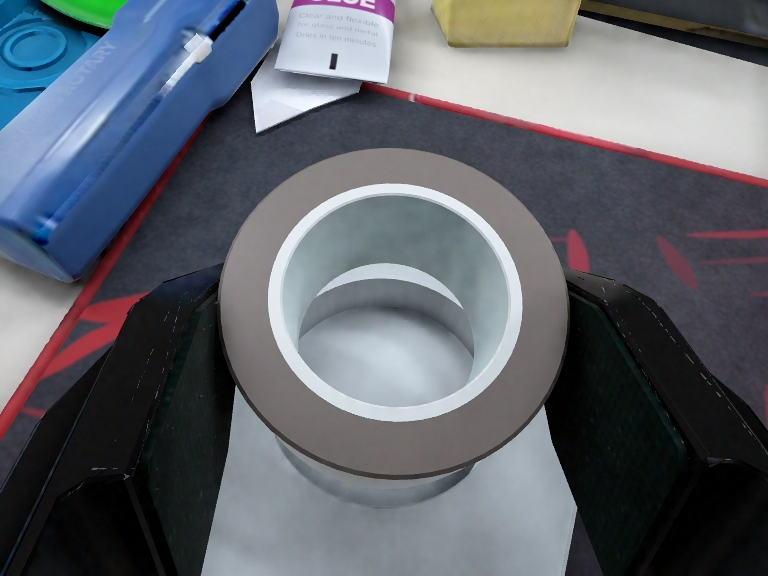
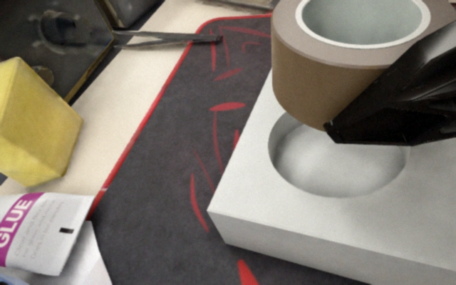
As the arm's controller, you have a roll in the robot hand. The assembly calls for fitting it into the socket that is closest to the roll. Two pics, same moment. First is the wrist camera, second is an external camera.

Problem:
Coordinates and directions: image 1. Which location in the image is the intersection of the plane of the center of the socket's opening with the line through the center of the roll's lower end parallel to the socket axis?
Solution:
(379, 397)

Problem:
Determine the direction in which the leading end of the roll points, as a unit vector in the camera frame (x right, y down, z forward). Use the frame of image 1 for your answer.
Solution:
[-0.05, 0.37, 0.93]

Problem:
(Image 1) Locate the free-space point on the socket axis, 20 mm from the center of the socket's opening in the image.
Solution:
(390, 345)

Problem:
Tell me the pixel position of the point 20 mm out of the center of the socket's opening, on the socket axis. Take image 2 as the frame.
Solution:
(334, 103)

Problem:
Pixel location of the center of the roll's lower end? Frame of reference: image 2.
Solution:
(346, 82)

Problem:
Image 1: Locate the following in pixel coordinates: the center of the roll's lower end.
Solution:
(386, 343)

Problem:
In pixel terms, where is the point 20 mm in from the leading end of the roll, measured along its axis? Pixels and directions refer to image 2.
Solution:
(356, 27)

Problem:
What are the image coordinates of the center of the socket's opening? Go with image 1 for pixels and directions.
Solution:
(384, 381)

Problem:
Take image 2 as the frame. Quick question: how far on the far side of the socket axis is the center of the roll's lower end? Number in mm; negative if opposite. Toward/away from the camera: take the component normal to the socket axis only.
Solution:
-0.5

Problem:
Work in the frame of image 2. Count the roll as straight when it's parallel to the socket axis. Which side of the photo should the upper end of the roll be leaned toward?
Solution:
The left.

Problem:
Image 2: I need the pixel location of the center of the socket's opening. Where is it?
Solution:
(334, 139)

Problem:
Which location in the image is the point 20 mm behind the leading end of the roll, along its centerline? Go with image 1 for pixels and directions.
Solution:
(394, 304)

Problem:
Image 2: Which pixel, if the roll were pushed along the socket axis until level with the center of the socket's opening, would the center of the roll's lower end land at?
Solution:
(345, 140)

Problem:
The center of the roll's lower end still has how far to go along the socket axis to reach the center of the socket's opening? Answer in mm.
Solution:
29.9 mm
